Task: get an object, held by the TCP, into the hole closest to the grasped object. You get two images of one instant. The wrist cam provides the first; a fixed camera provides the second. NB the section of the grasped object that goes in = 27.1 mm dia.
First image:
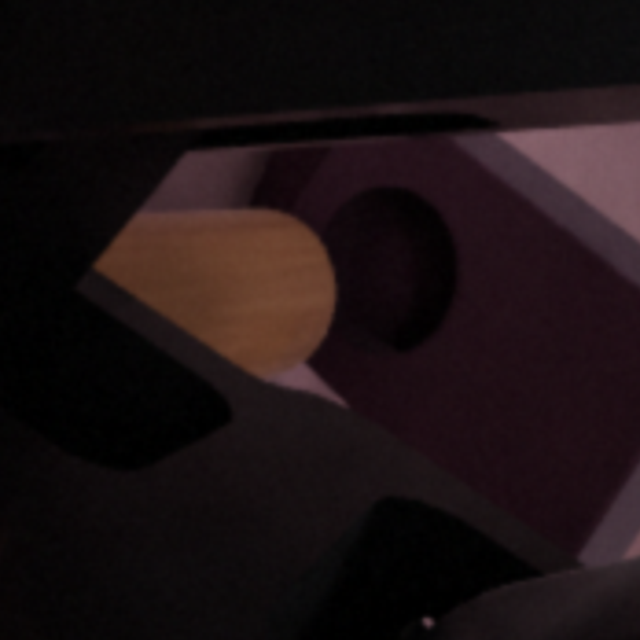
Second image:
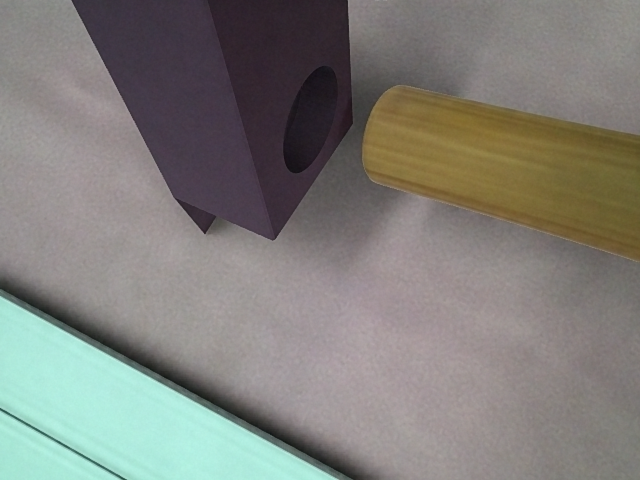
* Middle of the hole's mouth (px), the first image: (384, 269)
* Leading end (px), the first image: (263, 291)
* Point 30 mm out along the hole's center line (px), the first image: (288, 266)
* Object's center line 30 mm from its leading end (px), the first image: (182, 303)
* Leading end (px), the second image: (385, 134)
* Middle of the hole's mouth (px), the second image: (312, 121)
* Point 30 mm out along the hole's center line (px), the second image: (419, 158)
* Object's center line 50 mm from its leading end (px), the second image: (574, 182)
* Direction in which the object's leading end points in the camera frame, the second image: [-0.80, -0.32, 0.51]
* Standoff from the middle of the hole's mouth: 15.8 mm
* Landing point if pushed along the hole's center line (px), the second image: (335, 116)
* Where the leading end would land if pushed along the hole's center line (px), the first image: (313, 291)
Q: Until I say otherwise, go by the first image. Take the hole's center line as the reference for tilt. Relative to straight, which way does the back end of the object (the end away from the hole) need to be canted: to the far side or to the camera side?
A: Far side
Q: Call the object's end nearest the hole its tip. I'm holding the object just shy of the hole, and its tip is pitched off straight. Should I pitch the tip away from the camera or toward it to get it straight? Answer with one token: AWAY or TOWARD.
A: TOWARD
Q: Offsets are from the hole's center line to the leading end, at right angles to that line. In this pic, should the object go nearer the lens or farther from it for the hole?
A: Nearer
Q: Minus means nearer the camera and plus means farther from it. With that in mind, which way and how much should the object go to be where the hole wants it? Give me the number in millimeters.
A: -14.3 mm
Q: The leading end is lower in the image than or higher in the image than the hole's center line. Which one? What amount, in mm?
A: Lower, 3.9 mm
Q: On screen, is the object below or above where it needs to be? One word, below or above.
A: below
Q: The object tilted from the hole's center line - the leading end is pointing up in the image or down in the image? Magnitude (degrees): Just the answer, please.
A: Up, 3°
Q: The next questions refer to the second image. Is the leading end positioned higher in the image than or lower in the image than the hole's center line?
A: Higher
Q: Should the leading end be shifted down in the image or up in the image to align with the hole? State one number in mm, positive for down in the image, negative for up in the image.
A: 3.1
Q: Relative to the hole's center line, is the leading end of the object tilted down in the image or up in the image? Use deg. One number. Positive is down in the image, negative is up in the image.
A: 4
